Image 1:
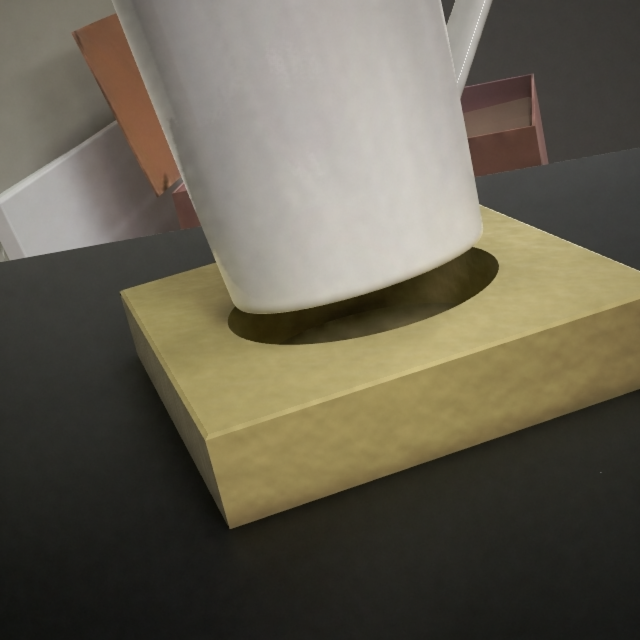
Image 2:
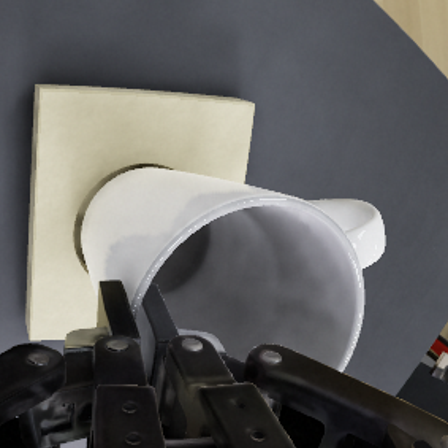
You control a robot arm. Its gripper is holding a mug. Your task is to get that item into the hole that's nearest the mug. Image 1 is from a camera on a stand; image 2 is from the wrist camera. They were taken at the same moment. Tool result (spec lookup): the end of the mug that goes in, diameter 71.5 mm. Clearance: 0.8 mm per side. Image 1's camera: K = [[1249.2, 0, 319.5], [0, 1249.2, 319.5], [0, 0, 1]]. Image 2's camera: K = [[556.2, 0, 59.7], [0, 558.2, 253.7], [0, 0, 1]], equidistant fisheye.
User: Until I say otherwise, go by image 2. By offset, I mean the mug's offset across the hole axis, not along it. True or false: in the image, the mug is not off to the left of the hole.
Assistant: True
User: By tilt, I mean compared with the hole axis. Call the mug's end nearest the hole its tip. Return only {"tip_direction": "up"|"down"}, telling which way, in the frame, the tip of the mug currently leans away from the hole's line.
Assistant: {"tip_direction": "down"}
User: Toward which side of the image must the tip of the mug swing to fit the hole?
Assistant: Left
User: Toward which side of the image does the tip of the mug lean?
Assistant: Right
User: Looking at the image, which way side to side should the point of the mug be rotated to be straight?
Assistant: Left
